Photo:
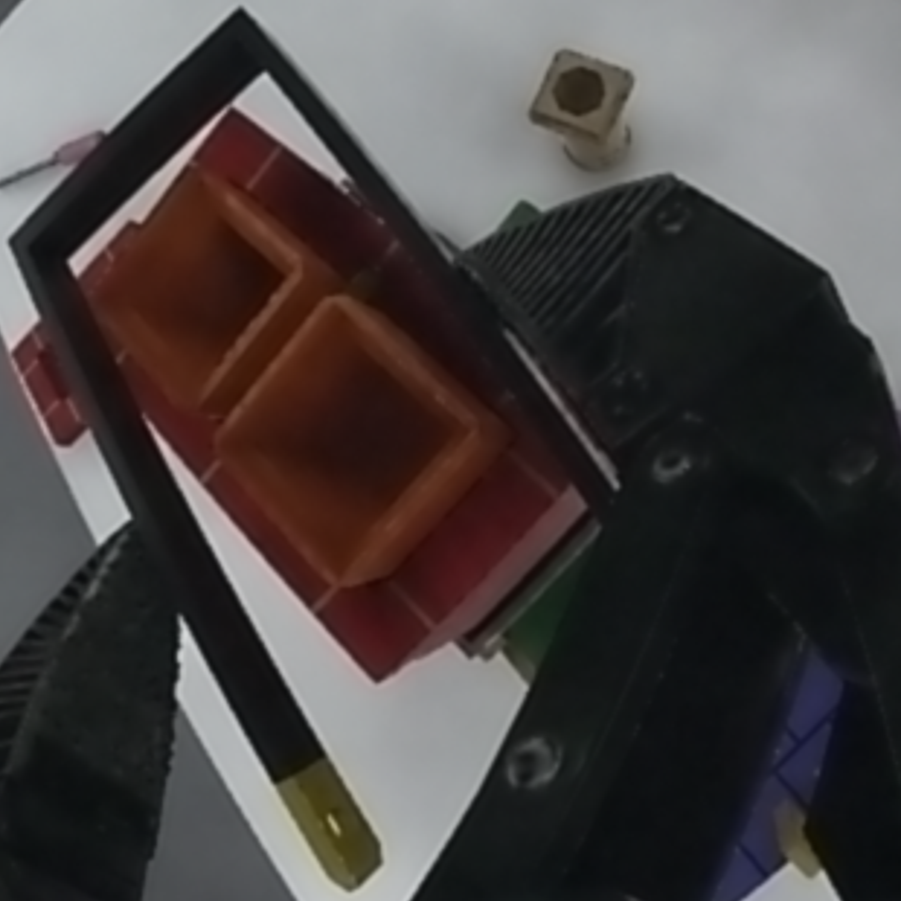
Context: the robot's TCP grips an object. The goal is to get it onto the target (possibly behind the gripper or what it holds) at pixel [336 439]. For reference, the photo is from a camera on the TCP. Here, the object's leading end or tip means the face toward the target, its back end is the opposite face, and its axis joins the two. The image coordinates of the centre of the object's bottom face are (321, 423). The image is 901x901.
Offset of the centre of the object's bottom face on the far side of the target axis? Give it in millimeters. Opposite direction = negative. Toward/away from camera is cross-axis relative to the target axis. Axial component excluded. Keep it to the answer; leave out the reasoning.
3
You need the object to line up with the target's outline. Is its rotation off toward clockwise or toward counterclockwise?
It's off toward clockwise.
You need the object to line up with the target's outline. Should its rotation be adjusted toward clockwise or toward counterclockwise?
It should be adjusted toward counterclockwise.
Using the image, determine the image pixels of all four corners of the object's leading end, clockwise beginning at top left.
(47, 254), (272, 34), (740, 667), (371, 867)
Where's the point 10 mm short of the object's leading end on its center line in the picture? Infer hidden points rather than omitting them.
(296, 419)
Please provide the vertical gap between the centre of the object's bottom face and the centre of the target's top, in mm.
2
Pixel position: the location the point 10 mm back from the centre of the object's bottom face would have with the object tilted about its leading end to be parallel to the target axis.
(296, 419)
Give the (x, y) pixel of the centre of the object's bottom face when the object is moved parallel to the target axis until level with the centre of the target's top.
(326, 424)
